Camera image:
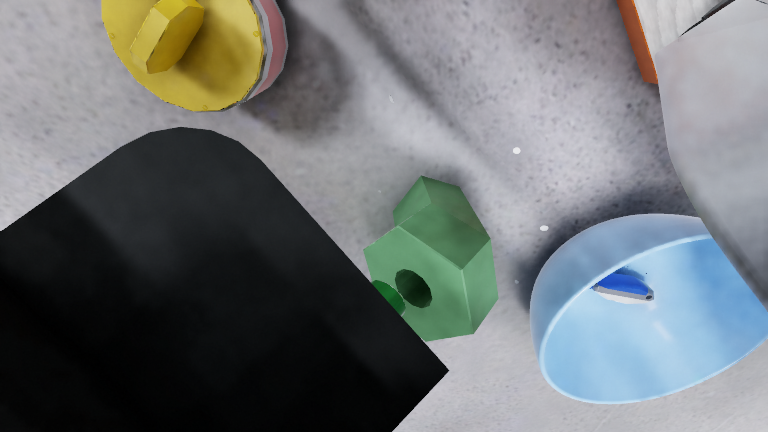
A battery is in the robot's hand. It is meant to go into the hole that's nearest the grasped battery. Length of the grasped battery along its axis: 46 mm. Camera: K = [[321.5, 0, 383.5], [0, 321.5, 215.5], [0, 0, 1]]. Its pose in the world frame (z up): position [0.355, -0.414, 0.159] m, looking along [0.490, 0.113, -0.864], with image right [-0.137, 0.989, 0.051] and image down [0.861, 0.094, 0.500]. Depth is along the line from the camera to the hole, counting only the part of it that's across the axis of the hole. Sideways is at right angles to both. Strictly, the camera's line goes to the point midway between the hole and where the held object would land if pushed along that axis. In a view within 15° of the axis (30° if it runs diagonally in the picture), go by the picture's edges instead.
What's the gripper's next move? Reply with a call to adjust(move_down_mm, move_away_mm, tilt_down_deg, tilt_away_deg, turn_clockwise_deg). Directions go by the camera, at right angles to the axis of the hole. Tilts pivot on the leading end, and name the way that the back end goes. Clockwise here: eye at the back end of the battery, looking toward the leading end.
adjust(4.5, 10.6, -6, -6, 0)
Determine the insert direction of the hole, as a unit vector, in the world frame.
[-0.12, 0.66, -0.74]
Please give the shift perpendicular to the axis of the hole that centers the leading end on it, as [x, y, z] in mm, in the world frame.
[11.4, 0.6, -1.3]
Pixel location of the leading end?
(389, 295)
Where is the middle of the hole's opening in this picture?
(412, 288)
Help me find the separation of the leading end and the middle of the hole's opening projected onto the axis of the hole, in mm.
18
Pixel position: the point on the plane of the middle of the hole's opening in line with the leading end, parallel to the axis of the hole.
(416, 270)
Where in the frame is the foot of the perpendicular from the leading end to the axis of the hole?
(386, 314)
